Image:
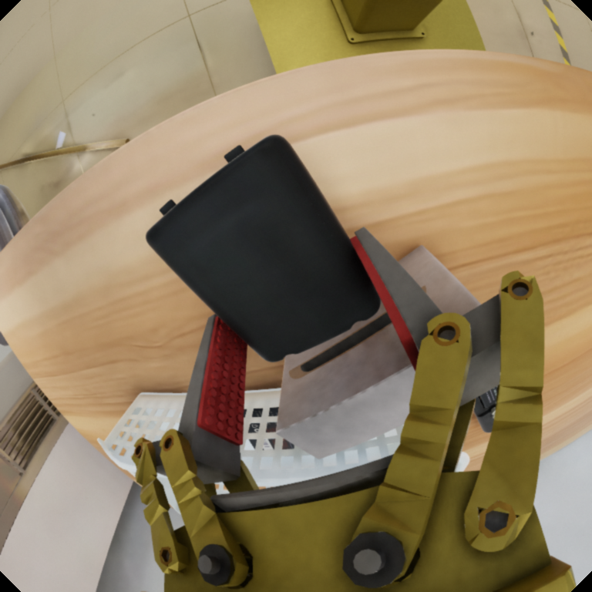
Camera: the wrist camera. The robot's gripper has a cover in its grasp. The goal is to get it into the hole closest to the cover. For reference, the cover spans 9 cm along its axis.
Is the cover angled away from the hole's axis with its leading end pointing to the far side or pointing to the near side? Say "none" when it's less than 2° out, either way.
Far side
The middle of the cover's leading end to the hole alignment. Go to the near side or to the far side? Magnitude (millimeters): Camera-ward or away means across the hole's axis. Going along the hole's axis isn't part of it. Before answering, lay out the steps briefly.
Leading end at (324, 339), hole at (354, 339)
Gap along the axis ≈ 9.7 mm
Pushed straight in, it lands at (336, 351)
Its miss has a component of 3.8 px to the far side
Scale that way ≈ 1.14 px/mm
Offset = 3.8 / 1.14 = 3.3 mm
=> 3.3 mm to the near side
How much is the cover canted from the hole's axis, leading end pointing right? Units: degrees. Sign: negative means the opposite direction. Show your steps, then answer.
Leading end at (324, 339)
50 mm back along its center line: (261, 262)
If it were straight, that would be at (250, 264)
The difference has a component of 9.5 px right
At about 2.5 px/mm, that's 9.5 / 2.5 = 3.8 mm
Its tail end leans asin(3.8 / 50) = 4° that way, so its leading end points left
=> -4
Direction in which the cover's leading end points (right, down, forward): [0.54, 0.67, 0.51]
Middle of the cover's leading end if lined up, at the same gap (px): (342, 326)
